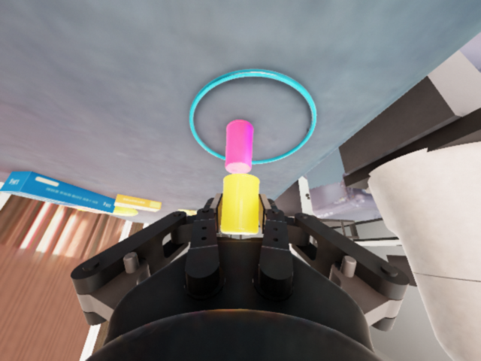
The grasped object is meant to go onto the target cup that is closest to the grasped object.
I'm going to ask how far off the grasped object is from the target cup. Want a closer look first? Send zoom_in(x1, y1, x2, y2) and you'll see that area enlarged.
zoom_in(180, 120, 300, 240)
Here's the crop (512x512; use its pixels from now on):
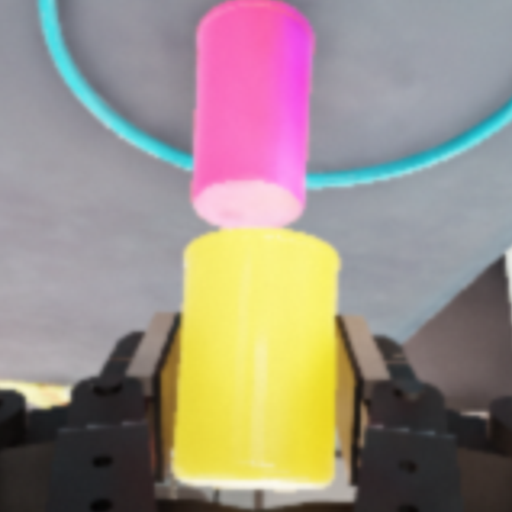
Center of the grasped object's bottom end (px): (261, 260)
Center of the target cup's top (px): (247, 209)
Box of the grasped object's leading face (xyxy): [184, 227, 338, 286]
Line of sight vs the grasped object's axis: 67.4 degrees
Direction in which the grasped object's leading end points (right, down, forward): [0.04, -0.92, 0.39]
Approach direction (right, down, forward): [0.03, -0.91, 0.40]
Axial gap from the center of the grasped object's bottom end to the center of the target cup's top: 14.2 mm
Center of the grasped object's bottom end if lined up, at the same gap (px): (245, 261)
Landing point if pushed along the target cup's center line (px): (263, 208)

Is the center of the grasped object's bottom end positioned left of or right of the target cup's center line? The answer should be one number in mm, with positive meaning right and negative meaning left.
3.8

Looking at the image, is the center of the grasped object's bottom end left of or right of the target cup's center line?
Right
